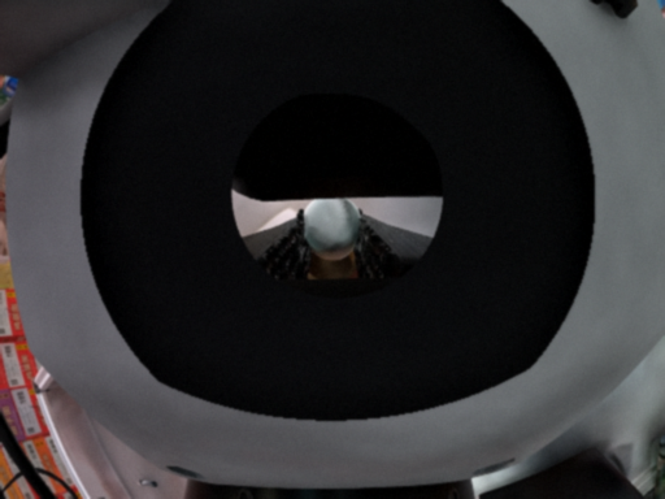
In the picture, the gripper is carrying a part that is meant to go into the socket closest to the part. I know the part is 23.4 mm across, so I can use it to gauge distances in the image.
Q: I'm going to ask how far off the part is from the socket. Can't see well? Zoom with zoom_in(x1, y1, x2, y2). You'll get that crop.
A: zoom_in(270, 170, 410, 310)
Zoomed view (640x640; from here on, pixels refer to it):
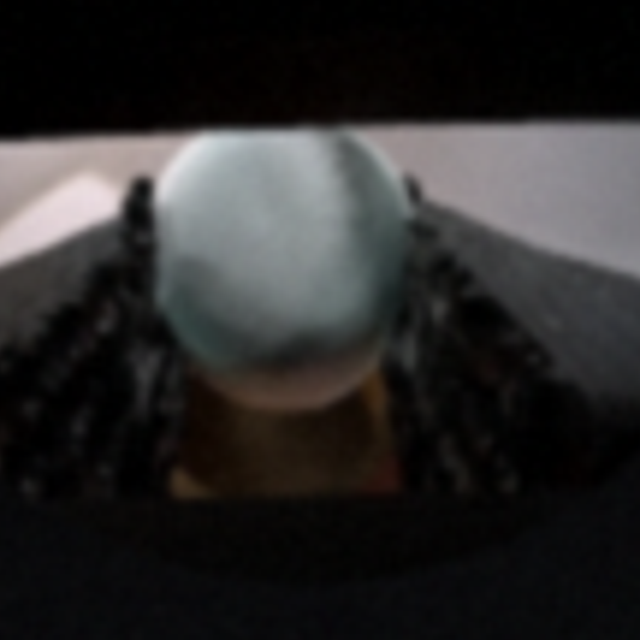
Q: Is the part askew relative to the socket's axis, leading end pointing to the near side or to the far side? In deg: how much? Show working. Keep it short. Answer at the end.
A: If it were straight, the part would be seen about 26° from end-on
It's seen about 12° from end-on
Its rear end leans 26 - 12 = 14° to the near side, so its leading end points to the far side
So: Far side, 14 degrees
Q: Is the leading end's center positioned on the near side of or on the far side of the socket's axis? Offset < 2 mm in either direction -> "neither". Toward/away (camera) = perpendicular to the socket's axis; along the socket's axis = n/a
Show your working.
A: Leading end at [284, 298], socket at [265, 390]
Gap along the axis ≈ 9.7 mm
Pushed straight in, it lands at [286, 337]
Its miss has a component of 52.3 px to the far side
Scale that way ≈ 8.44 px/mm
Offset = 52.3 / 8.44 = 6.2 mm
So: Far side
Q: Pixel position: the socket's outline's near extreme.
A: [271, 503]
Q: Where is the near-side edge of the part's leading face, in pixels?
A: [291, 411]
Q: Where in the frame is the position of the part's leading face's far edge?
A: [278, 189]
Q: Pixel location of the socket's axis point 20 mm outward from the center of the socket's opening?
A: [260, 310]
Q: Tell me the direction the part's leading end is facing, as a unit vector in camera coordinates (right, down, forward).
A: [0.02, 0.17, 0.99]
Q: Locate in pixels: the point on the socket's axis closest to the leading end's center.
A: [263, 354]
